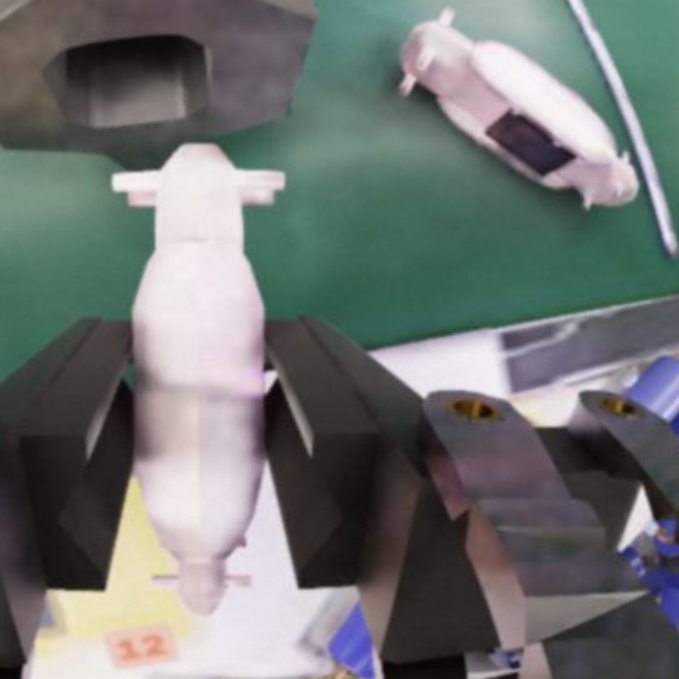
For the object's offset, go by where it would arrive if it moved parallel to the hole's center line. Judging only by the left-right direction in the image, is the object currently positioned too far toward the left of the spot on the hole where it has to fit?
No
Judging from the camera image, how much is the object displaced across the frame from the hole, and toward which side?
12 mm toward the right
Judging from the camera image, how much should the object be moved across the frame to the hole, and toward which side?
12 mm toward the left
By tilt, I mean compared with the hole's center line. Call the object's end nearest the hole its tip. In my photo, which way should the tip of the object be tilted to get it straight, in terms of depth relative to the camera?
Away from the camera
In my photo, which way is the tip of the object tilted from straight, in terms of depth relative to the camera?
Toward the camera
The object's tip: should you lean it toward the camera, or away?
away
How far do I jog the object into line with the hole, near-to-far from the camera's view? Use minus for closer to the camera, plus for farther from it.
-3 mm
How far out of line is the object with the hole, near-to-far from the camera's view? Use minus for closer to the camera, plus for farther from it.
+3 mm
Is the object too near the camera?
No
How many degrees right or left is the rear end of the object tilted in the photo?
5° left.
